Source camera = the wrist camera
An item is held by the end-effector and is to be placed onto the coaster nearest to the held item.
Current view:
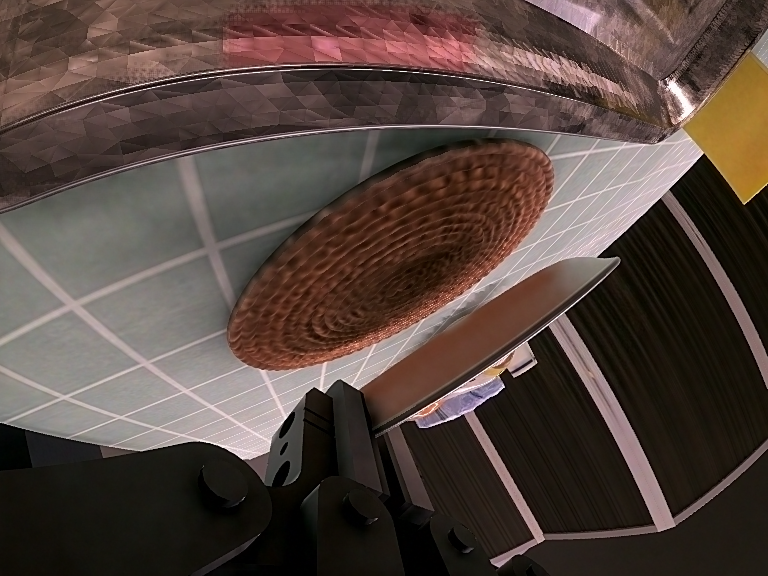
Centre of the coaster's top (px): (411, 285)
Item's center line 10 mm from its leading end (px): (459, 370)
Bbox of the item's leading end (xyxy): [314, 255, 563, 423]
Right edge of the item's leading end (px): (557, 267)
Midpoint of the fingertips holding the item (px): (342, 436)
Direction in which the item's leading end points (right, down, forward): [-0.52, -0.80, 0.31]
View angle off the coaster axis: 73 deg
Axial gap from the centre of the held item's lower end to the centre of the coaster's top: 32.4 mm
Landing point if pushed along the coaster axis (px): (402, 278)

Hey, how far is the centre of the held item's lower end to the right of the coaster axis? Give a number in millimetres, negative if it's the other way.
-1.4

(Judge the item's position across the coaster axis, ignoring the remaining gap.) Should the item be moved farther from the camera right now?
Yes

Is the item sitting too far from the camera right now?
No

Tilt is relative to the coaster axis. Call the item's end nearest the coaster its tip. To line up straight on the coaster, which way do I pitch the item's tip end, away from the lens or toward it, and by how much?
Away from the lens, 2°

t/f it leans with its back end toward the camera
false

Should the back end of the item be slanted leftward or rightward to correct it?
It should be slanted leftward.

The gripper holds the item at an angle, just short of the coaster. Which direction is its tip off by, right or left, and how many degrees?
Left, 3 degrees
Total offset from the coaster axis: 14.2 mm
